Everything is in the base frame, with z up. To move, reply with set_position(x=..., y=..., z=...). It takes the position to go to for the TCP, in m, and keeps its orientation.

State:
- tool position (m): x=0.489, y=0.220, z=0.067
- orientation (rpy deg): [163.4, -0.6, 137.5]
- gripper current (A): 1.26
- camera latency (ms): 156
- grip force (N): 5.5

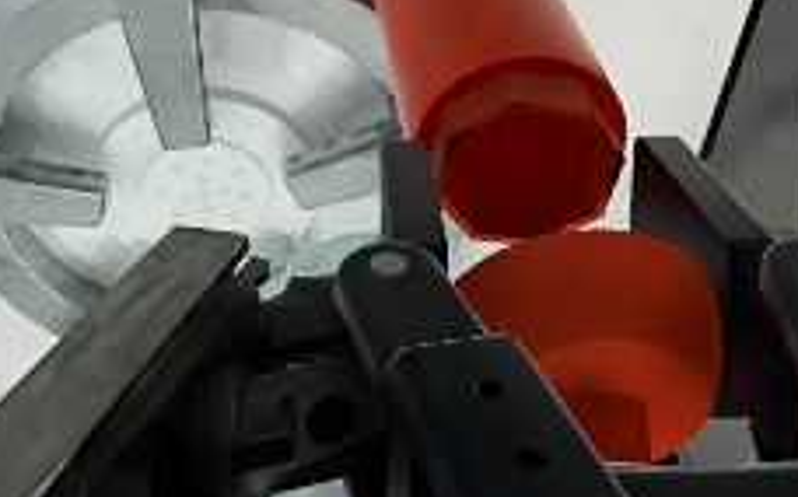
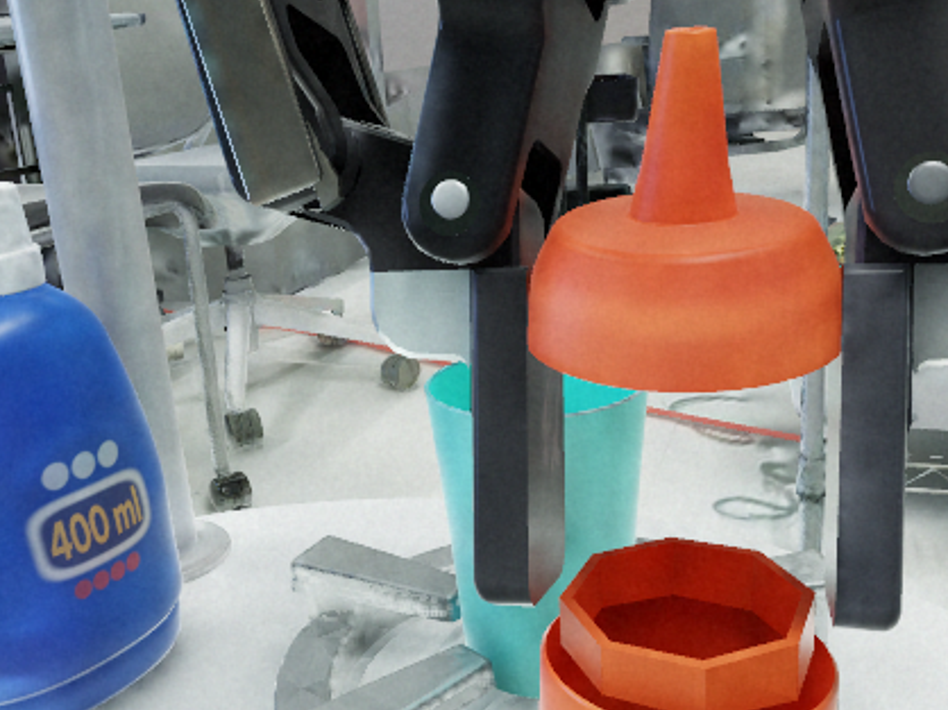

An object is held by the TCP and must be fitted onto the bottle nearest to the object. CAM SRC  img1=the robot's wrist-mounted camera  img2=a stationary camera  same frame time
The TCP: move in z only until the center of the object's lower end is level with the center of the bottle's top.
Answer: set_position(x=0.489, y=0.220, z=0.036)
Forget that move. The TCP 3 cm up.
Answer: set_position(x=0.489, y=0.220, z=0.097)
